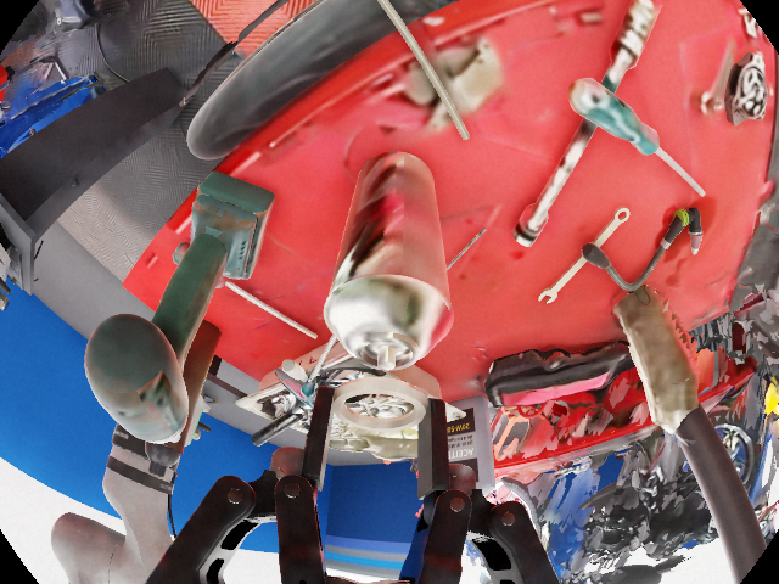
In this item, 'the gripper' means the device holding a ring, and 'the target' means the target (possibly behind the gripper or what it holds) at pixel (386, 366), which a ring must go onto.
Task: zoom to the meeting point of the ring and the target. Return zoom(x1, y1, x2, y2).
zoom(300, 320, 440, 460)
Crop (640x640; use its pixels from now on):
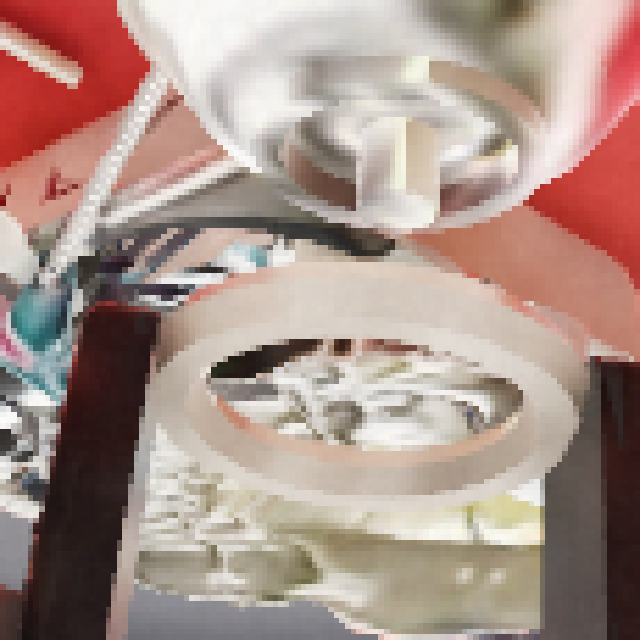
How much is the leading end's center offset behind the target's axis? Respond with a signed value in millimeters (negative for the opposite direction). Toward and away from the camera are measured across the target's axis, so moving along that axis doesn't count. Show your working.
Leading end at (366, 373), target at (396, 210)
Gap along the axis ≈ 18.8 mm
Pushed straight on, it lands at (377, 197)
Its miss has a component of 12.2 px toward the viewer
Scale that way ≈ 4.9 px/mm
Offset = 12.2 / 4.9 = 2.5 mm
Answer: -2.5
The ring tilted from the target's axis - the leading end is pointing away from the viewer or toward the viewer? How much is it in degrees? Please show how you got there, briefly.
Leading end at (366, 373)
10 mm back along its center line: (359, 470)
If it were straight, that would be at (360, 475)
The difference has a component of 4.0 px toward the viewer
At about 3.51 px/mm, that's 4.0 / 3.51 = 1.1 mm
Its rear end leans asin(1.1 / 10) = 6° that way, so its leading end points away from the viewer
Answer: away, 6°
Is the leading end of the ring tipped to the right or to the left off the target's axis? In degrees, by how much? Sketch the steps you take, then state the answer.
Leading end at (366, 373)
10 mm back along its center line: (359, 470)
If it were straight, that would be at (360, 475)
The difference has a component of 1.4 px to the left
At about 11.4 px/mm, that's 1.4 / 11.4 = 0.1 mm
Its rear end leans asin(0.1 / 10) = 1° that way, so its leading end points to the right
Answer: right, 1°
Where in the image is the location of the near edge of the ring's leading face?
(372, 254)
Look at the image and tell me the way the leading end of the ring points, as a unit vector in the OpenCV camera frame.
[0.05, -0.65, 0.76]
